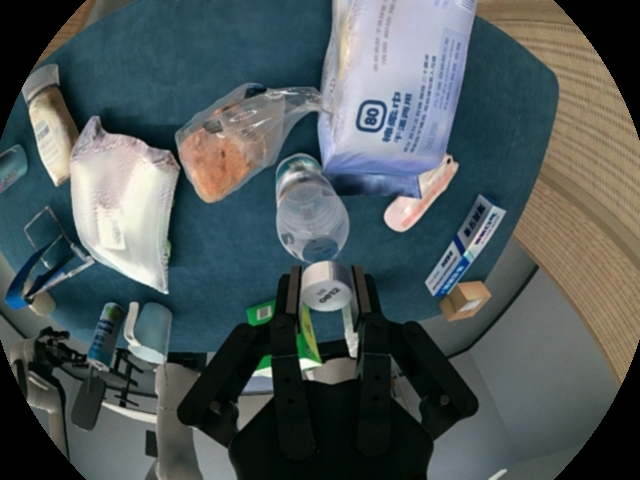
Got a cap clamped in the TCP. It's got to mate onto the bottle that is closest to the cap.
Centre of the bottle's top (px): (324, 265)
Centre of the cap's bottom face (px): (326, 277)
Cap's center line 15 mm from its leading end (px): (327, 296)
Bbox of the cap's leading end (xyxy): [302, 260, 350, 292]
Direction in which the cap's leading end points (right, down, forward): [-0.01, -0.62, 0.79]
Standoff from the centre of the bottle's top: 8 mm
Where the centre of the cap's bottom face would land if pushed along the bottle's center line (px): (324, 269)
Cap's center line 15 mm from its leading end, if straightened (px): (331, 296)

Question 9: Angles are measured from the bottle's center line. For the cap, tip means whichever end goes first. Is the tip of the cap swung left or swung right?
It's swung right.

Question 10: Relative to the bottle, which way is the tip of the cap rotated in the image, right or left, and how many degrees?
Right, 9.8 degrees

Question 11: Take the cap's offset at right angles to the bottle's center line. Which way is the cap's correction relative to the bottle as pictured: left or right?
Right

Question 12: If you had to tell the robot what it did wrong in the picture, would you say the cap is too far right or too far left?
I'd say it's too far left.

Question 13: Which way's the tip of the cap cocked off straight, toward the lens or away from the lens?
Away

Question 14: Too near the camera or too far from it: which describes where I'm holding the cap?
Too far from it.
